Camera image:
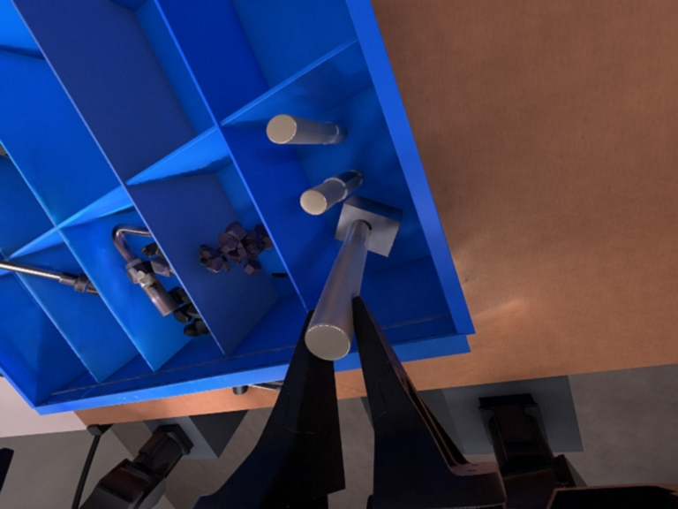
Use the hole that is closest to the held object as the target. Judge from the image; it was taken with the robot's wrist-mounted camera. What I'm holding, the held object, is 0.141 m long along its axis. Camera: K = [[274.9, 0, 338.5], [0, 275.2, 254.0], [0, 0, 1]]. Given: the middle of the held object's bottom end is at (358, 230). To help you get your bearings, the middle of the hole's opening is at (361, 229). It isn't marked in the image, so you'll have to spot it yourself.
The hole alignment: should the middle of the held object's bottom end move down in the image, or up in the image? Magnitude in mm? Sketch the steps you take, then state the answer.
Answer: Leading end at (358, 230), hole at (361, 229)
Gap along the axis ≈ 15.8 mm
Pushed straight in, it lands at (361, 225)
Its miss has a component of 4.6 px up in the image
Scale that way ≈ 1.06 px/mm
Offset = 4.6 / 1.06 = 4.3 mm
Final answer: Down, 4.3 mm

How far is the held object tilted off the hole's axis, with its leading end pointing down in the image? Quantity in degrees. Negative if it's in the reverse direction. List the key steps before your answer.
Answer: Leading end at (358, 230)
50 mm back along its center line: (352, 252)
If it were straight, that would be at (345, 250)
The difference has a component of 1.8 px down in the image
At about 1.34 px/mm, that's 1.8 / 1.34 = 1.3 mm
Its tail end leans asin(1.3 / 50) = 1° that way, so its leading end points up in the image
Final answer: -1

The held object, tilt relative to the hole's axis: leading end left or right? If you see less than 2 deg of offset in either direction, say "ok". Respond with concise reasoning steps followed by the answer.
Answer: Leading end at (358, 230)
50 mm back along its center line: (352, 252)
If it were straight, that would be at (345, 250)
The difference has a component of 6.5 px right
At about 1.41 px/mm, that's 6.5 / 1.41 = 4.6 mm
Its tail end leans asin(4.6 / 50) = 5° that way, so its leading end points left
Final answer: Left
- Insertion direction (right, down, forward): [0.24, -0.36, 0.90]
